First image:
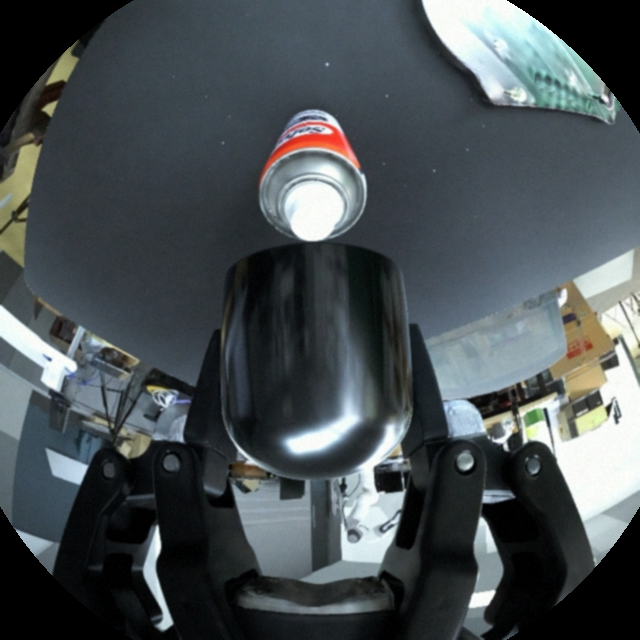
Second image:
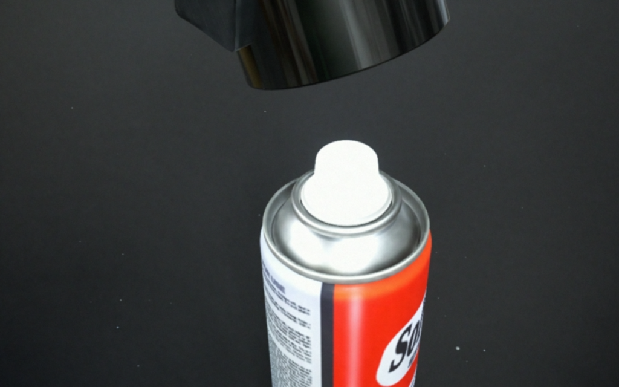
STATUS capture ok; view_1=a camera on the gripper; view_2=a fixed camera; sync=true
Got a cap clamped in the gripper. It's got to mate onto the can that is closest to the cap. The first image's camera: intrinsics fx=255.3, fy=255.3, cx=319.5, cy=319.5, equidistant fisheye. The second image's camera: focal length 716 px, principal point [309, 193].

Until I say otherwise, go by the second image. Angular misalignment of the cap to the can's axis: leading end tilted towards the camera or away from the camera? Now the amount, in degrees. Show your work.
If it were straight, the cap would be seen about 62° from end-on
It's seen about 77° from end-on
Its back end leans 77 - 62 = 15° away from the camera, so its leading end points towards the camera
Answer: Towards, 15°
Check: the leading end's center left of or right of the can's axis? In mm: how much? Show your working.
Leading end at [345, 47], can at [346, 156]
Gap along the axis ≈ 33.7 mm
Pushed straight on, it lands at [343, 155]
Its miss has a component of 3.2 px left
Scale that way ≈ 3.56 px/mm
Offset = 3.2 / 3.56 = 0.9 mm
Answer: Left, 0.9 mm
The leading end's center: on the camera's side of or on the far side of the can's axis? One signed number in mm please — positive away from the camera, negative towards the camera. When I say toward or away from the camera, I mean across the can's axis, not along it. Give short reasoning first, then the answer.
The second image: leading end at [345, 47], can at [346, 156]
The first image: leading end at [313, 287], can at [312, 224]
Let g be the gap along the axis, d the offset away from the second image's camera, and s the offset to the right in the second image
s ≈ -0.9 mm
In the second image it looks 27.3 mm out along the axis: 0.8 g + 0.6 d = 27.3
In the first image it looks 0.3 mm across the axis (right is positive): -0.75 d - 0.66 s = 0.3
Solving: g = 33.8 mm, d = 0.4 mm
Answer: 0.4
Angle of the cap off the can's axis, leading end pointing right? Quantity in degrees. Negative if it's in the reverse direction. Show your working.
Leading end at [345, 47]
10 mm back along its center line: [333, 9]
If it were straight, that would be at [346, 10]
The difference has a component of 12.4 px left
At about 4.09 px/mm, that's 12.4 / 4.09 = 3.0 mm
Its back end leans asin(3.0 / 10) = 17° that way, so its leading end points right
Answer: 17
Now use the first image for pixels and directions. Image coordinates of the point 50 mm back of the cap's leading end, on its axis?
[319, 459]
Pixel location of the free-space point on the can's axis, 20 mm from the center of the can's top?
[312, 256]
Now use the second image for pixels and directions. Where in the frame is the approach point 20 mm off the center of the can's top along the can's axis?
[348, 95]
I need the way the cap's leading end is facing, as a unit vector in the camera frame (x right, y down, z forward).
[0.31, 0.87, 0.39]
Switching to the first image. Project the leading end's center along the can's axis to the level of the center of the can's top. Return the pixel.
[313, 226]
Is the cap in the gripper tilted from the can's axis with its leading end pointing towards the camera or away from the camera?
Towards
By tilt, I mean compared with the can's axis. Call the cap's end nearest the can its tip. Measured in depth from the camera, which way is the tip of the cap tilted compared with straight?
Toward the camera
